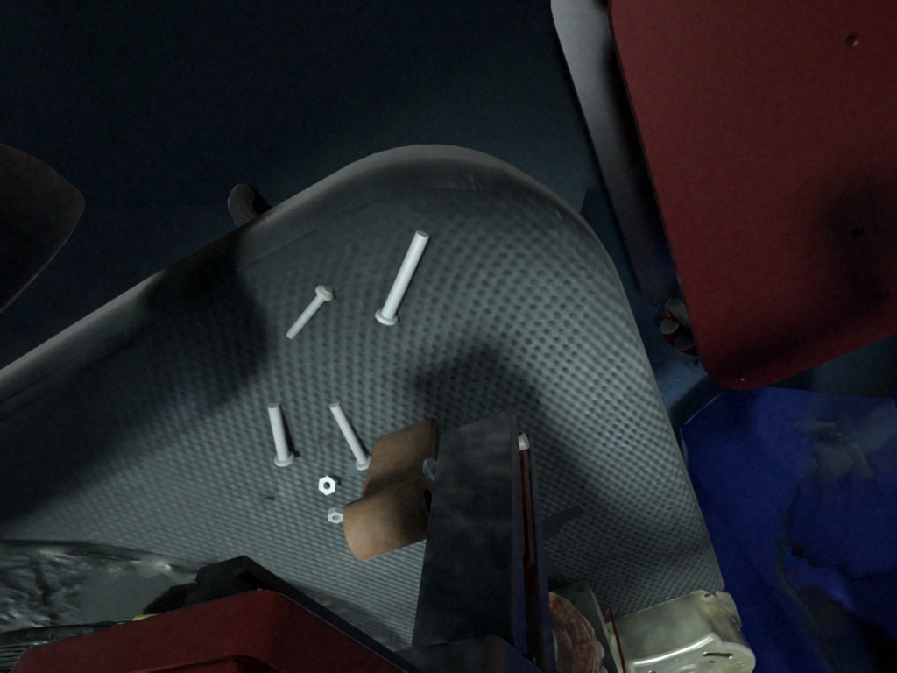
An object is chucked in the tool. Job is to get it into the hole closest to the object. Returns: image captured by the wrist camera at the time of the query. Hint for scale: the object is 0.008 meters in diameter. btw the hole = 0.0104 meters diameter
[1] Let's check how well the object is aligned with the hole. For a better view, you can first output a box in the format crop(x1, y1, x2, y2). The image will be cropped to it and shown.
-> crop(330, 380, 490, 540)
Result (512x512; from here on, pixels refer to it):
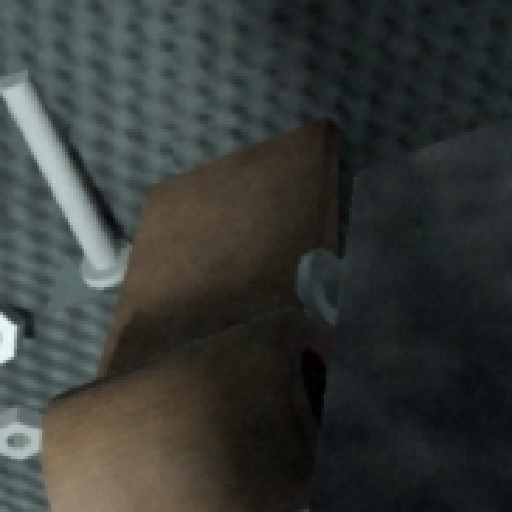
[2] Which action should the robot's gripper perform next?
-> Swing the object's rear end 3 deg toward the top of the picture and 13 deg away from the viewer, pivoting on its leading end. Move the object 9.8 mm toward the bottom of the picture and 2.4 mm away from the viewer. Then push it straight in.
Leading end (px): (309, 294)
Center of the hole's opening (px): (323, 397)
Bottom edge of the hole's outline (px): (340, 449)
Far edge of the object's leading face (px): (327, 289)
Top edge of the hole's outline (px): (306, 346)
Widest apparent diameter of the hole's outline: 106 px
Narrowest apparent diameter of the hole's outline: 30 px
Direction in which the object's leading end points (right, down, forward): [-0.86, 0.36, 0.37]
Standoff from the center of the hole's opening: 2.8 mm
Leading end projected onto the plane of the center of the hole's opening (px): (284, 304)
